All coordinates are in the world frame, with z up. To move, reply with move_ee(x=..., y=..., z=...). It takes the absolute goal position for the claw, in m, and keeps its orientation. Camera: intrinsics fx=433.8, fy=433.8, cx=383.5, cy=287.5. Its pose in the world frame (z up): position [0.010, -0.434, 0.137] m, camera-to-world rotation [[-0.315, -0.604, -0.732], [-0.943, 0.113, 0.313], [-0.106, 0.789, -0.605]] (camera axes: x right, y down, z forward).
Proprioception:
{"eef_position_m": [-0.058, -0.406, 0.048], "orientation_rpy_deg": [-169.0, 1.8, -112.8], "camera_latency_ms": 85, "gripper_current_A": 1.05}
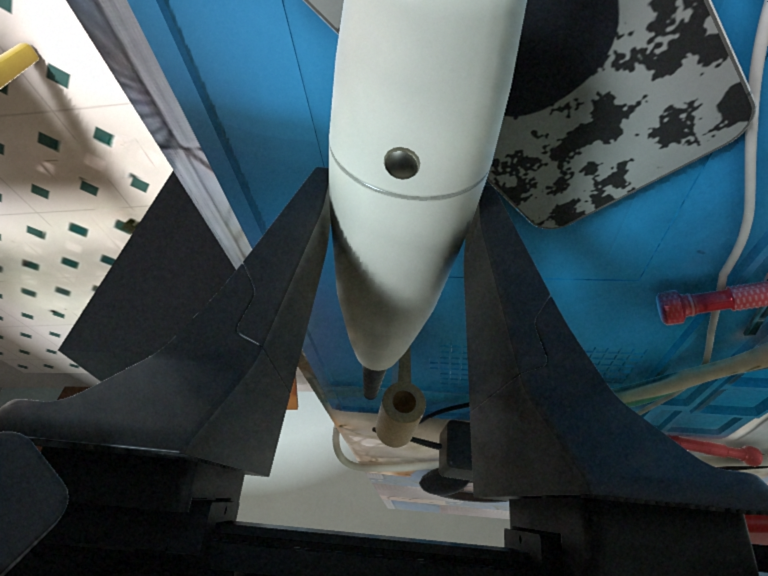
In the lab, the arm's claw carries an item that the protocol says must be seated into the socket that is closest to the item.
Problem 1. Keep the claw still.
move_ee(x=-0.058, y=-0.406, z=0.048)
